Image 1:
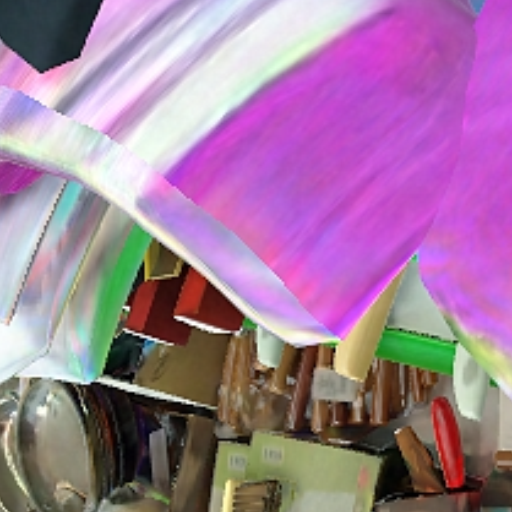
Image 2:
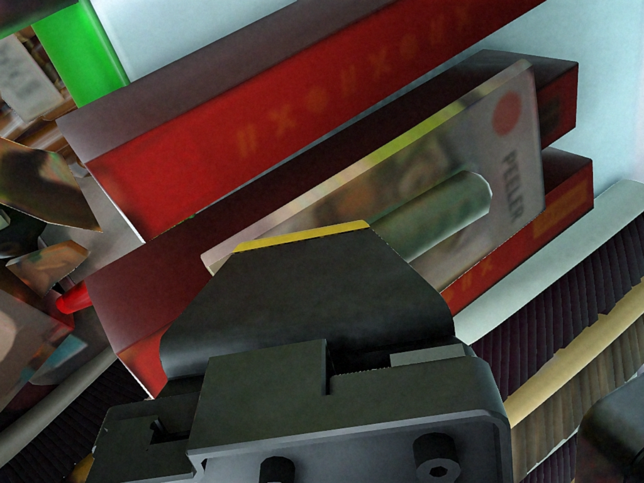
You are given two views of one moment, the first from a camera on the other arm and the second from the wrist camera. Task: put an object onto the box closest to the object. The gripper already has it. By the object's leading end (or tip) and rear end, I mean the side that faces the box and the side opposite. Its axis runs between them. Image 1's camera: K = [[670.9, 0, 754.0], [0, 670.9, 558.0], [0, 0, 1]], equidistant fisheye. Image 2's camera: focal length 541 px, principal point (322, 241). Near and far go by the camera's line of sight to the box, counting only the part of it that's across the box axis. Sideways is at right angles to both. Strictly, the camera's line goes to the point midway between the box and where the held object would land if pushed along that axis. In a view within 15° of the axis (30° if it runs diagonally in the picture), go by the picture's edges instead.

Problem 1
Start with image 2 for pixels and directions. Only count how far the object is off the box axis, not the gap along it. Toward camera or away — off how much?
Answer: 2 mm away from the camera.
